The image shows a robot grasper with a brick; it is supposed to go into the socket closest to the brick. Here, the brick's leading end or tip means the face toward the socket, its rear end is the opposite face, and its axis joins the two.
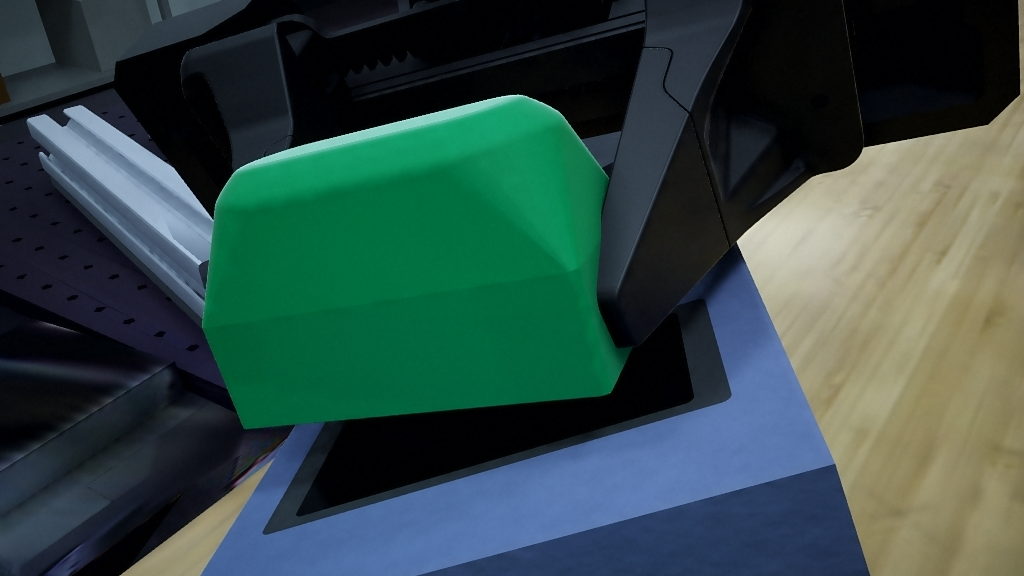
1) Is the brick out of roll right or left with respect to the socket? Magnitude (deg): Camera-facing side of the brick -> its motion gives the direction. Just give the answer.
left, 13°

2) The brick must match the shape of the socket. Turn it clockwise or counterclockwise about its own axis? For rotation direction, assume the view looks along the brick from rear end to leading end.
counterclockwise

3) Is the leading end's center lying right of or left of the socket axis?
left

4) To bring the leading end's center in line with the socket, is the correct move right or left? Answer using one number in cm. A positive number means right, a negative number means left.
+0.43

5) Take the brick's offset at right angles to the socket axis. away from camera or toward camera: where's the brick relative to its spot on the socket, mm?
away from camera, 3.3 mm

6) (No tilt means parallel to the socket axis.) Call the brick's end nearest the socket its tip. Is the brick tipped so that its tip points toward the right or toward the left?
Its tip points toward the left.

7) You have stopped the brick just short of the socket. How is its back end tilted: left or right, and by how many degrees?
Right, 6°

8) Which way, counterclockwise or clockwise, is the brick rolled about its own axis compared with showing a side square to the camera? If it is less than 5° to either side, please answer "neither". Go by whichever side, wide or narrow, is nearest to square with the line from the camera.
clockwise

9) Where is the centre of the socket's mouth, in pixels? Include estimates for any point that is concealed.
(495, 409)

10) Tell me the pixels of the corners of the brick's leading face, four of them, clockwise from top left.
(240, 430), (335, 346), (653, 304), (610, 396)

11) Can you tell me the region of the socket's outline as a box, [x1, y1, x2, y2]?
[293, 311, 695, 518]

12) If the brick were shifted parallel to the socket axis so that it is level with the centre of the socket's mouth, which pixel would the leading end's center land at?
(469, 412)

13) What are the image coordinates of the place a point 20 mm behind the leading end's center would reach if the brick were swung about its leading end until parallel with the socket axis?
(399, 260)

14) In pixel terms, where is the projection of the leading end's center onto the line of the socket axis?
(475, 362)
